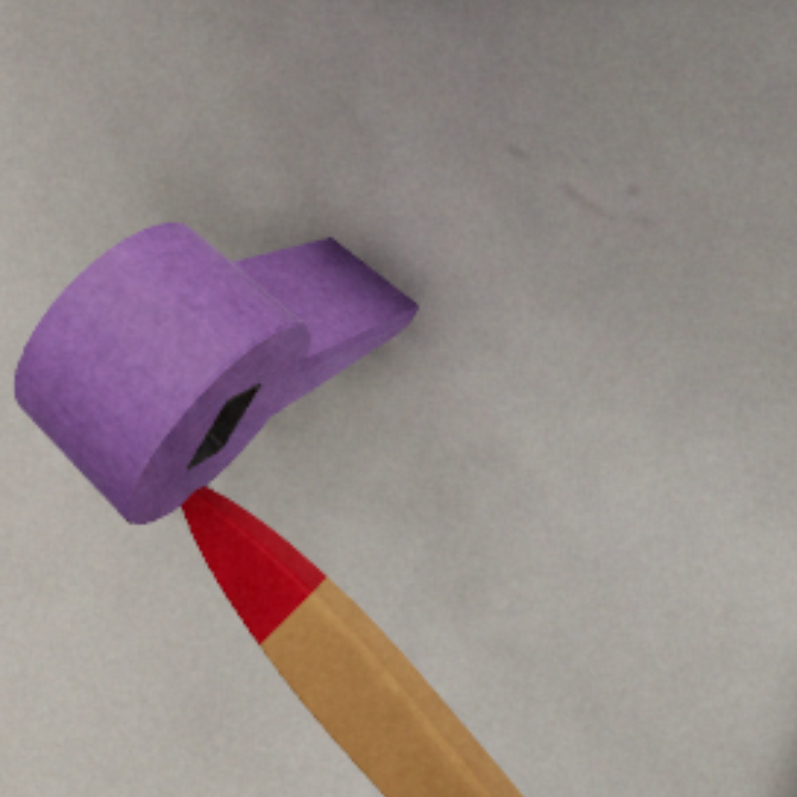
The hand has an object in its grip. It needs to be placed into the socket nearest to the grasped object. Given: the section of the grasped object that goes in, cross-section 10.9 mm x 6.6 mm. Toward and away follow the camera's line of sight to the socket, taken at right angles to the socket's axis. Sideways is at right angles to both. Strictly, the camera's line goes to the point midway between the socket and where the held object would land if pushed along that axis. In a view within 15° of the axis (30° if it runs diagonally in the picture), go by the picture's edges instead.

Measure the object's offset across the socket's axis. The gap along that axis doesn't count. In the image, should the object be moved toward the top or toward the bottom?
Top

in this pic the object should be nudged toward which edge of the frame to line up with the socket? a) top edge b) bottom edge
a

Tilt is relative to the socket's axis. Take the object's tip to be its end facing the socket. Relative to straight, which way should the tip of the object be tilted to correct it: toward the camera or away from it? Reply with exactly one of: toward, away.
away

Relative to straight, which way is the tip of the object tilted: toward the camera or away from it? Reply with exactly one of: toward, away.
toward

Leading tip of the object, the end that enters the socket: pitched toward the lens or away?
Toward the lens

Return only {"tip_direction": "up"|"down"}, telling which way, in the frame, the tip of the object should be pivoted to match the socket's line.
{"tip_direction": "down"}

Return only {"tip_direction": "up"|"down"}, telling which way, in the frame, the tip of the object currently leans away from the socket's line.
{"tip_direction": "up"}
